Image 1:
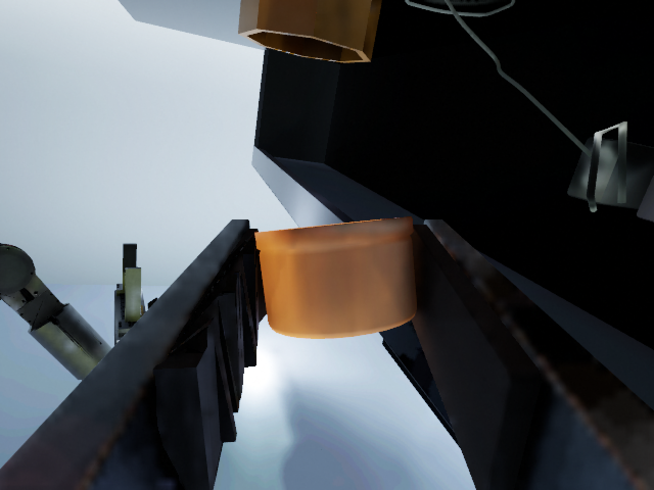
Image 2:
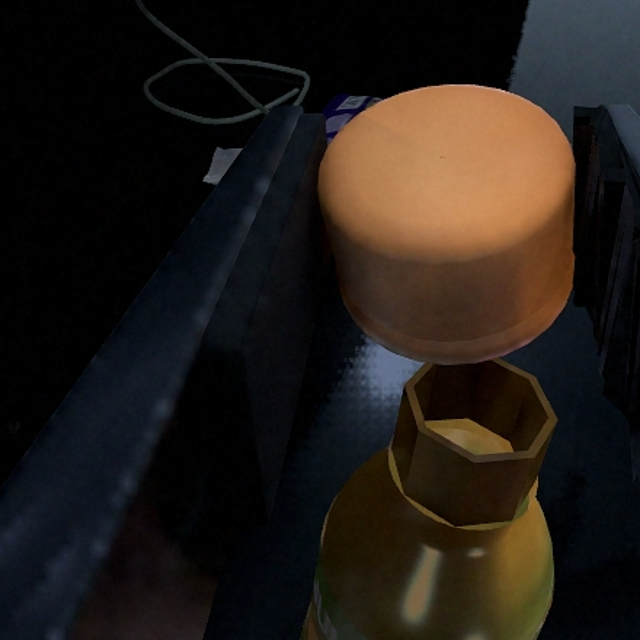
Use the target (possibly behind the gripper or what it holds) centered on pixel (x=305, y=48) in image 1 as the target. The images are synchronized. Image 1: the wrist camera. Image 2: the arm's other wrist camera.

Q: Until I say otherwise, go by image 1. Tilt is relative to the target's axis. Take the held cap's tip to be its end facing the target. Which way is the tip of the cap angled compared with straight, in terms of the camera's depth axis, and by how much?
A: Away from the camera, 16°

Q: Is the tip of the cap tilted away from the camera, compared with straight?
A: Yes

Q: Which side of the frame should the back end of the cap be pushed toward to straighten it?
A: Left

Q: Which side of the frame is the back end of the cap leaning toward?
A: Right

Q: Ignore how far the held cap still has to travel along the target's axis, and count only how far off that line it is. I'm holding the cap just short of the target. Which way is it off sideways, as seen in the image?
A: Right.

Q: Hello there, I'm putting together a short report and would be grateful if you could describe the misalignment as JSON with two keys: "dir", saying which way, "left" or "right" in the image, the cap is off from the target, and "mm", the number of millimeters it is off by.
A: {"dir": "right", "mm": 10.7}

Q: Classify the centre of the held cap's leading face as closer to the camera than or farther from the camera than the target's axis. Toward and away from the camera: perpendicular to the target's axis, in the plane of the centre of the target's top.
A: Closer

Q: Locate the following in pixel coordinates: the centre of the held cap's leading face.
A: (332, 224)

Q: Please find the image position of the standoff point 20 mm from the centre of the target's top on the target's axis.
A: (291, 153)

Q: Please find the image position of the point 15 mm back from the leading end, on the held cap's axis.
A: (340, 298)

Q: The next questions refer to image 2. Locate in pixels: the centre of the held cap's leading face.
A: (454, 264)

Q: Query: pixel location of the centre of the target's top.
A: (481, 401)

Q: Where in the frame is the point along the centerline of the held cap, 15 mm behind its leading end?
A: (445, 183)

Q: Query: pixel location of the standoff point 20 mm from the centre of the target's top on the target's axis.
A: (508, 306)

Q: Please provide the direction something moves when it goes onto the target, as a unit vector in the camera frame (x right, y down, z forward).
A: [-0.15, 0.85, 0.51]

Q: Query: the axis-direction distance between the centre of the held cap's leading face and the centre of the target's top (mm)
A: 31.4 mm

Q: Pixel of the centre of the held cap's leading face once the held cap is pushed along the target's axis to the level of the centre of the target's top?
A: (416, 429)

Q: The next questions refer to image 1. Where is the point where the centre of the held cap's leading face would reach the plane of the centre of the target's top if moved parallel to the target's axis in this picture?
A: (364, 53)
